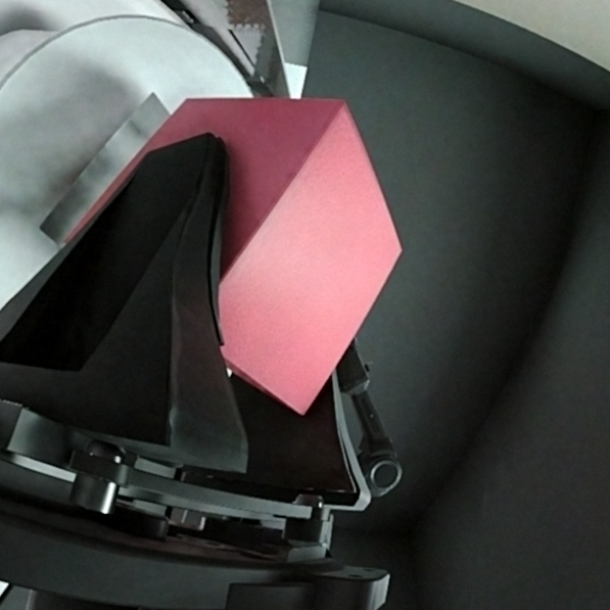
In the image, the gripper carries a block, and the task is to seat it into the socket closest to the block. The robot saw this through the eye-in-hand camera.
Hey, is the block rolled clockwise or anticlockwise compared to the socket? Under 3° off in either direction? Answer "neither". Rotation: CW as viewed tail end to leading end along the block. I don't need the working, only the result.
neither
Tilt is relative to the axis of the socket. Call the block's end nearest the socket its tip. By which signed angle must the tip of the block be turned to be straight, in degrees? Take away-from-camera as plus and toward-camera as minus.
-3.9°
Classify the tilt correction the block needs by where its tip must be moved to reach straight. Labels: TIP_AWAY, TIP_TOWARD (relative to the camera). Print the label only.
TIP_TOWARD
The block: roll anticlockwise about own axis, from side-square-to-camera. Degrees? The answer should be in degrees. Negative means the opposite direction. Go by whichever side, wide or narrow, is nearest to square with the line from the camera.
-22.8
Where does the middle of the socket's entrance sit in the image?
(149, 210)
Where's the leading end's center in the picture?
(181, 223)
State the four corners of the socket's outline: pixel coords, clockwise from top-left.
(153, 90), (231, 198), (148, 318), (38, 228)
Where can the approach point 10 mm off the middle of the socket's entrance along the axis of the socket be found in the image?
(165, 215)
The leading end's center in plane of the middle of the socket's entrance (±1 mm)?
no
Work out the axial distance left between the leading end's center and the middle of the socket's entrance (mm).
18.8 mm
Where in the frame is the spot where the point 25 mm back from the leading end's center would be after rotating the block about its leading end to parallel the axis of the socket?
(235, 241)
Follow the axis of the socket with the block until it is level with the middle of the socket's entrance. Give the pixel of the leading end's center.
(148, 213)
